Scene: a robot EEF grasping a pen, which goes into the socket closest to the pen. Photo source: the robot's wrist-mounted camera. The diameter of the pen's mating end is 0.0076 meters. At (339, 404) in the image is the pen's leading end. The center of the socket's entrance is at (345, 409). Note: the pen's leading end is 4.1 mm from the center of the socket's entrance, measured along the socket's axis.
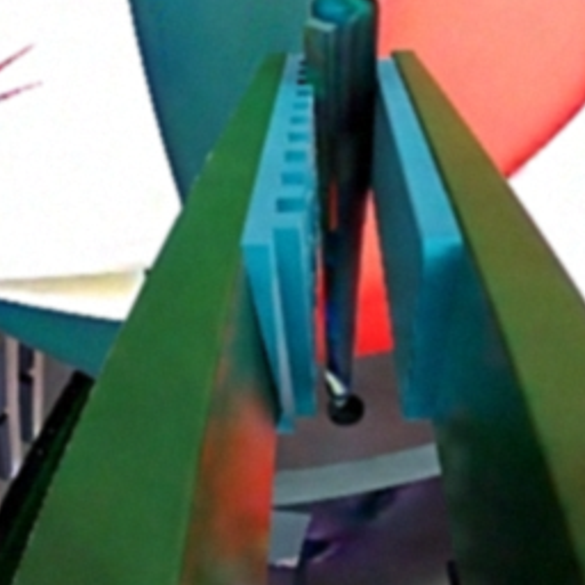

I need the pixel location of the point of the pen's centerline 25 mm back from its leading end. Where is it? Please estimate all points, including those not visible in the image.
(339, 378)
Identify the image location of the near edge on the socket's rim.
(345, 426)
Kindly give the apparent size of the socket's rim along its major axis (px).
39
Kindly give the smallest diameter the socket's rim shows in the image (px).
33
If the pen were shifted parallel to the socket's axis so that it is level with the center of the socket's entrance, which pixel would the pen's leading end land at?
(339, 409)
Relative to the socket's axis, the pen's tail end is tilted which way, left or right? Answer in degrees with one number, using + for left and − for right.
-0.8
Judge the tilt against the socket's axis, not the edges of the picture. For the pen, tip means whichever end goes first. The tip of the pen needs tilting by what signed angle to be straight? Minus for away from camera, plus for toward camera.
+7.3°
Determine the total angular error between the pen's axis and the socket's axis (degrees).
7.4
